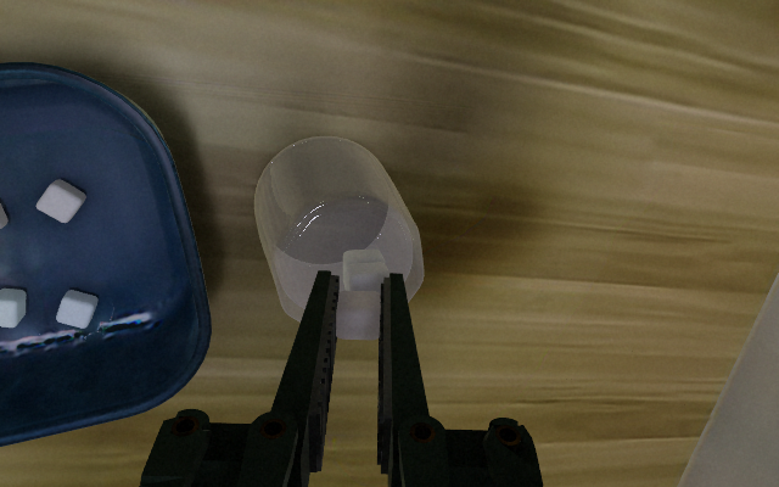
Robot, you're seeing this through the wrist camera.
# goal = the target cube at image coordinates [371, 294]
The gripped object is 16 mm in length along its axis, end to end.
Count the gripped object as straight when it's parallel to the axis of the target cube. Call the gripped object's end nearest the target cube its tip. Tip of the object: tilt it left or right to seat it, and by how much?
Left by 12°
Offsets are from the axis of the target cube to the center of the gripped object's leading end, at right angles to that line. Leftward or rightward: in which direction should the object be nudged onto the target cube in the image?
Rightward
